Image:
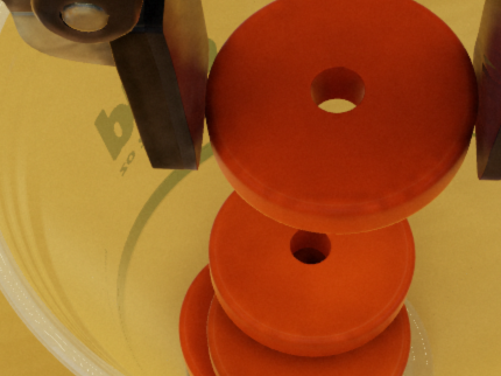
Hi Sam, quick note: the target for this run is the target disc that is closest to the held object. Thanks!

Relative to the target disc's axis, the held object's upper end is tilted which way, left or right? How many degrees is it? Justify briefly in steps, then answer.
Bottom at (336, 121)
10 mm back along its center line: (337, 86)
If it were straight, that would be at (341, 83)
The difference has a component of 3.3 px left
At about 7.3 px/mm, that's 3.3 / 7.3 = 0.5 mm
Its upper end leans asin(0.5 / 10) = 3° that way, so its bottom points right
Answer: 3° left

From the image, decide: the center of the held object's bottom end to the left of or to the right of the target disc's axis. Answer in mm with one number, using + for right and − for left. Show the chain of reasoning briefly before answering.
Bottom at (336, 121), target disc at (310, 245)
Gap along the axis ≈ 42.0 mm
Pushed straight on, it lands at (322, 239)
Its miss has a component of 11.0 px right
Scale that way ≈ 5.51 px/mm
Offset = 11.0 / 5.51 = 2.0 mm
Answer: 2.0

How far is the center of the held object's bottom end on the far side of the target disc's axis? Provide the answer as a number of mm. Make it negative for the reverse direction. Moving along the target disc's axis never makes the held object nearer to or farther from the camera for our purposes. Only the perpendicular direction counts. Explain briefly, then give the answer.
Bottom at (336, 121), target disc at (310, 245)
Gap along the axis ≈ 42.0 mm
Pushed straight on, it lands at (322, 239)
Its miss has a component of 7.4 px to the far side
Scale that way ≈ 4.88 px/mm
Offset = 7.4 / 4.88 = 1.5 mm
Answer: 1.5

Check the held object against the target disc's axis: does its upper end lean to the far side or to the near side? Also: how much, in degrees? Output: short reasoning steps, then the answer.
If it were straight, the held object would be seen about 32° from end-on
It's seen about 29° from end-on
Its upper end leans 32 - 29 = 3° to the near side, so its bottom points to the far side
Answer: 3° to the near side

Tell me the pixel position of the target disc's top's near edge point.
(299, 341)

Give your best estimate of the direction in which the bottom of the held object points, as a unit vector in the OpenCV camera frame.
[0.21, 0.41, 0.89]

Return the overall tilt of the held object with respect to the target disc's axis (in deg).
4
